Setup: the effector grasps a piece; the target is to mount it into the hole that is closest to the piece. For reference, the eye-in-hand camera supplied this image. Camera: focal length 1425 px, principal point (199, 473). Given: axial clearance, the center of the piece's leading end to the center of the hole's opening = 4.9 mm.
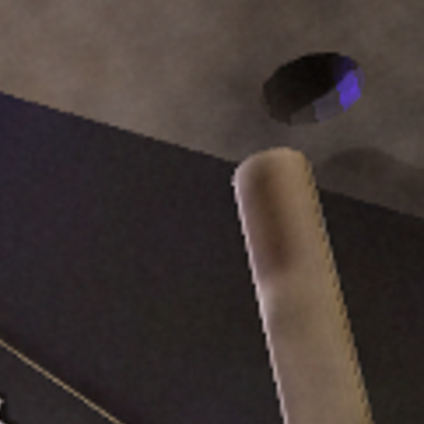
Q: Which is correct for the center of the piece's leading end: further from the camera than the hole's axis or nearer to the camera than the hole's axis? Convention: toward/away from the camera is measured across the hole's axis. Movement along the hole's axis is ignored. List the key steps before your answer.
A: Leading end at (271, 172), hole at (312, 90)
Gap along the axis ≈ 4.9 mm
Pushed straight in, it lands at (262, 134)
Its miss has a component of 29.7 px further from the camera
Scale that way ≈ 6.24 px/mm
Offset = 29.7 / 6.24 = 4.8 mm
Answer: Further
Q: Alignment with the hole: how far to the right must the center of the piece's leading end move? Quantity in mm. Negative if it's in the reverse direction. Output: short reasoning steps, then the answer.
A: Leading end at (271, 172), hole at (312, 90)
Gap along the axis ≈ 4.9 mm
Pushed straight in, it lands at (262, 134)
Its miss has a component of 59.1 px to the left
Scale that way ≈ 9.92 px/mm
Offset = 59.1 / 9.92 = 6.0 mm
Answer: 6.0
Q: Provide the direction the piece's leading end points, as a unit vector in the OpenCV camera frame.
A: [-0.17, -0.90, 0.41]
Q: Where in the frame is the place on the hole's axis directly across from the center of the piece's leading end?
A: (322, 128)
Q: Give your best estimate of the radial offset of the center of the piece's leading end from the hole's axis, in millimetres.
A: 7.6
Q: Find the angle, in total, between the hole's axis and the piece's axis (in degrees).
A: 1
